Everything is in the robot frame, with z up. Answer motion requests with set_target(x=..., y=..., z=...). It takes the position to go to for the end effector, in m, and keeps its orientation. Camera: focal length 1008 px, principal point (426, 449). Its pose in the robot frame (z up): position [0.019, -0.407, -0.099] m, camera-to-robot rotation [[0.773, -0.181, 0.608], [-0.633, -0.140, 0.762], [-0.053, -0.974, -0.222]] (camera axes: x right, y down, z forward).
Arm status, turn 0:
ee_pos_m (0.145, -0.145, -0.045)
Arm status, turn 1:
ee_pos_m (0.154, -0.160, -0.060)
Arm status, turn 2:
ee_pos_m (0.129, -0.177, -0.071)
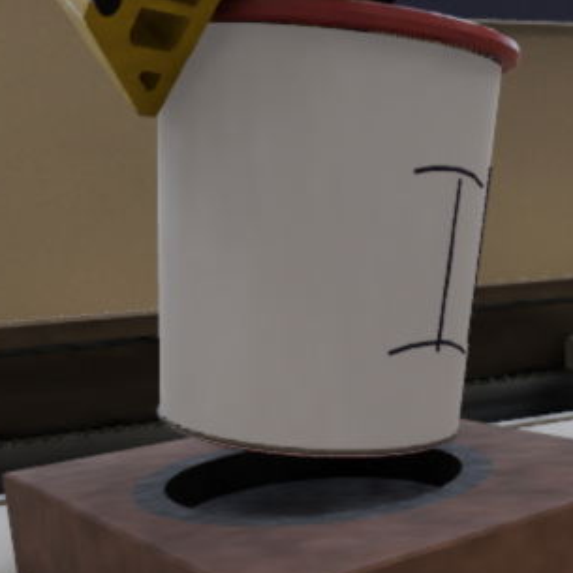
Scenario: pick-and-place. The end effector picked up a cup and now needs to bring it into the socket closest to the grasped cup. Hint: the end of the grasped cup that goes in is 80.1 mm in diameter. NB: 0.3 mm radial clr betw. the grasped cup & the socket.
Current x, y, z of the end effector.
(0.129, -0.177, -0.071)
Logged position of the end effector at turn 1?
(0.154, -0.160, -0.060)
